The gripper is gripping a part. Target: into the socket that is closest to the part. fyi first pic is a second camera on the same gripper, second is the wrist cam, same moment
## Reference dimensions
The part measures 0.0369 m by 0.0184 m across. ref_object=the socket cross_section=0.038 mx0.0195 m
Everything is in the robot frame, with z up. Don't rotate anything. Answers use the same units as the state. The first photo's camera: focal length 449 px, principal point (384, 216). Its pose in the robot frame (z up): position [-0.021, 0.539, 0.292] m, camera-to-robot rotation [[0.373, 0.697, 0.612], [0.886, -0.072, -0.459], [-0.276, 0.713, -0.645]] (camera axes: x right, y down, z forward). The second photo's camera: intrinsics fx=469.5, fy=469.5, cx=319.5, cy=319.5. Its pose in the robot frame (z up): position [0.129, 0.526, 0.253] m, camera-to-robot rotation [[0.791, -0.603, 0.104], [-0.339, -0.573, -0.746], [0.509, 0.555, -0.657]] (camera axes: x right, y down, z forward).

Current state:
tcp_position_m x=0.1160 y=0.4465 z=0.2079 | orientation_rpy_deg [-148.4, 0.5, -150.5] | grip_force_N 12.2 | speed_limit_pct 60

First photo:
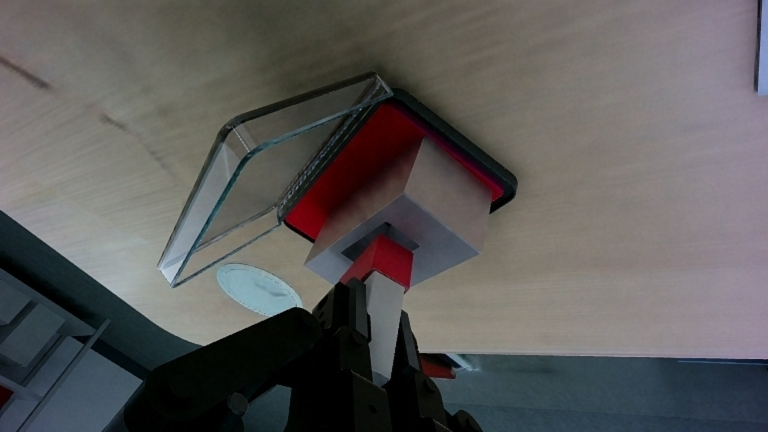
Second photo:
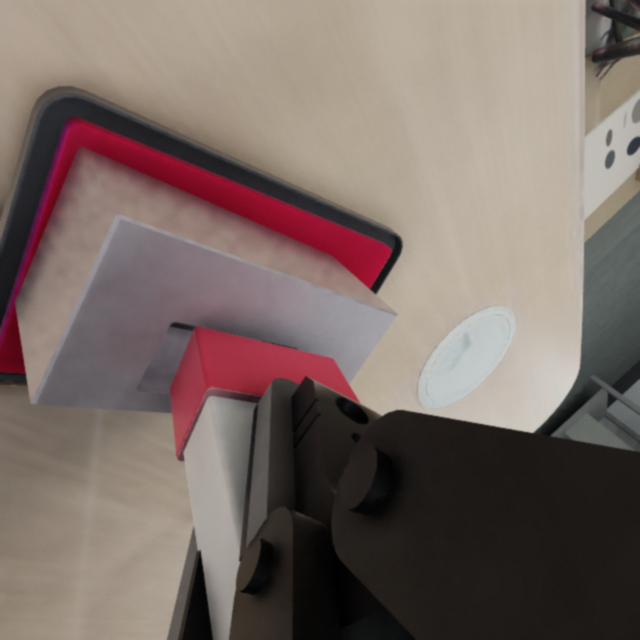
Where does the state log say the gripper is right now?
x=0.1160 y=0.4465 z=0.2079
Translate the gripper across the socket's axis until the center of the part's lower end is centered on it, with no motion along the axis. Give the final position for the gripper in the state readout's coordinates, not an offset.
x=0.1106 y=0.4486 z=0.2079
